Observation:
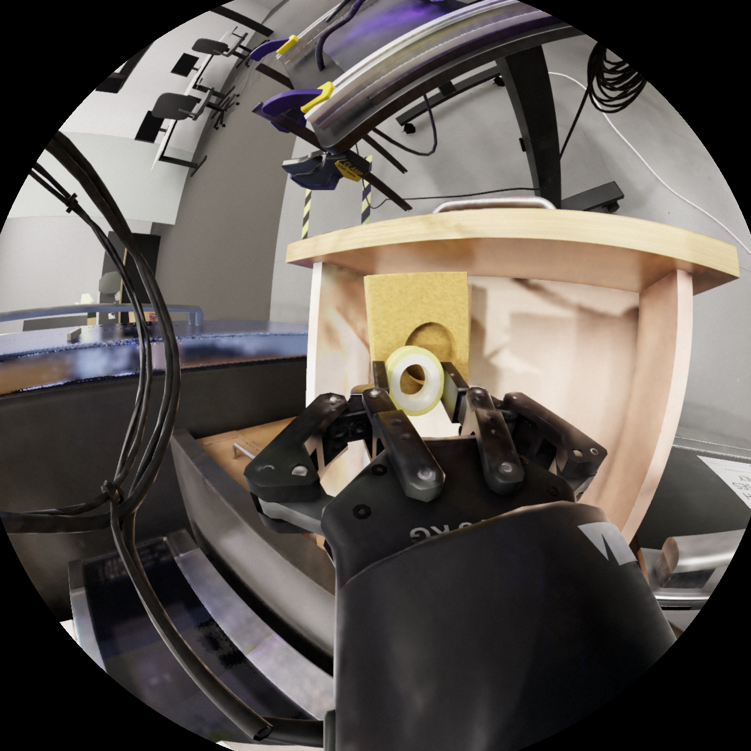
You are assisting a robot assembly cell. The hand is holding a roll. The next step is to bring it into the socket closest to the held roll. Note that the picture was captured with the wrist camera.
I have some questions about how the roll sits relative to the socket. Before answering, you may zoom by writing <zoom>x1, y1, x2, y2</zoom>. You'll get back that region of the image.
<zoom>290, 290, 460, 460</zoom>
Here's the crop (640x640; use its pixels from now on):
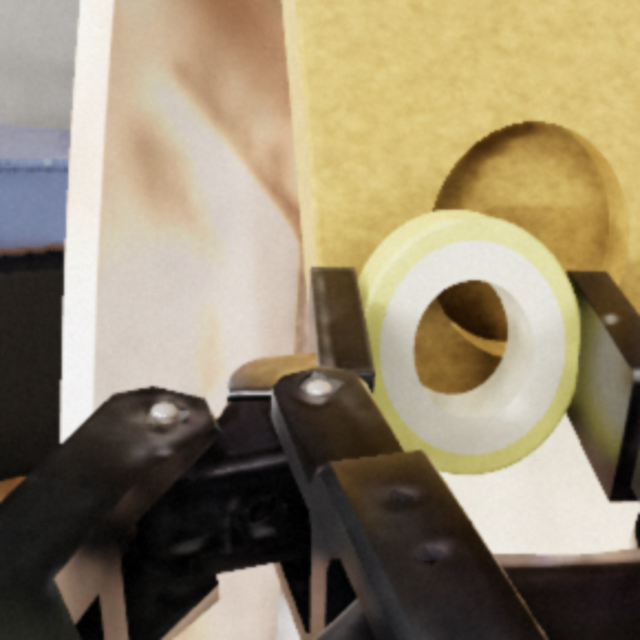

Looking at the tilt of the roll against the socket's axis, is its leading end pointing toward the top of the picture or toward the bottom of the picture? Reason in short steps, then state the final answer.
Leading end at (453,331)
10 mm back along its center line: (465,344)
If it were straight, that would be at (468,352)
The difference has a component of 8.0 px toward the top of the picture
At about 5.92 px/mm, that's 8.0 / 5.92 = 1.4 mm
Its tail end leans asin(1.4 / 10) = 8° that way, so its leading end points toward the bottom of the picture
So: down

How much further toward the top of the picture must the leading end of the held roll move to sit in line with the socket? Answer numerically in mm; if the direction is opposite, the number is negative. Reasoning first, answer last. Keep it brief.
Leading end at (453,331), socket at (531,243)
Gap along the axis ≈ 11.0 mm
Pushed straight in, it lands at (438,311)
Its miss has a component of 65.2 px toward the bottom of the picture
Scale that way ≈ 5.41 px/mm
Offset = 65.2 / 5.41 = 12.1 mm
So: 12.1

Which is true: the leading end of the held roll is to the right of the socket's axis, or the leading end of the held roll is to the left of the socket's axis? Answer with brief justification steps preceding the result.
Leading end at (453,331), socket at (531,243)
Gap along the axis ≈ 11.0 mm
Pushed straight in, it lands at (438,311)
Its miss has a component of 90.4 px to the left
Scale that way ≈ 5.38 px/mm
Offset = 90.4 / 5.38 = 16.8 mm
So: left
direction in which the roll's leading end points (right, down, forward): [-0.06, -0.19, 0.98]
